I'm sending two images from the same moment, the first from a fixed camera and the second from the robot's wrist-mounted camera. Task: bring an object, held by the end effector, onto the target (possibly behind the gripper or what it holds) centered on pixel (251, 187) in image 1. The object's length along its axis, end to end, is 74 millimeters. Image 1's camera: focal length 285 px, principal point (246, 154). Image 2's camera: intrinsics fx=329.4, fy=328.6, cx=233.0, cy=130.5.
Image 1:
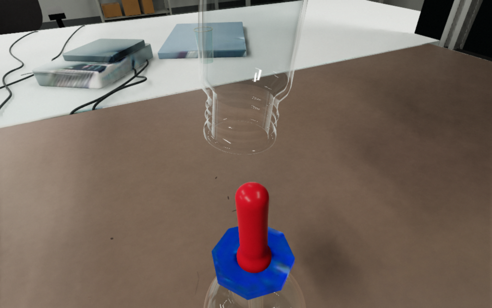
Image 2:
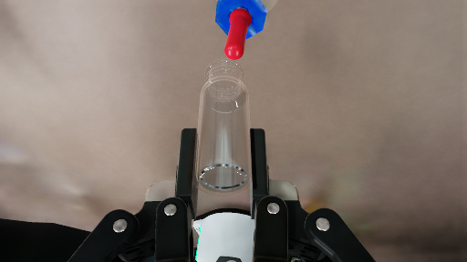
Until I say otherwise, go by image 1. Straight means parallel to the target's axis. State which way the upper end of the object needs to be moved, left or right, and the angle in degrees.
Left, 8 degrees
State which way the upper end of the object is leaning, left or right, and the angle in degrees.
Right, 8 degrees
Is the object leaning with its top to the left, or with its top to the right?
Top to the right
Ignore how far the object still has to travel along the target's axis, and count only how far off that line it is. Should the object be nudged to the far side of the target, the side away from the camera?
No
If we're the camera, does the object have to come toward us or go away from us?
toward us
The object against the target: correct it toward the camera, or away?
toward the camera
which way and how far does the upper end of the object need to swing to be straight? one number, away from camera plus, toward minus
-2°
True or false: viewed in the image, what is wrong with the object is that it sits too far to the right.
False
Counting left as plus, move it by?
-3.3 mm
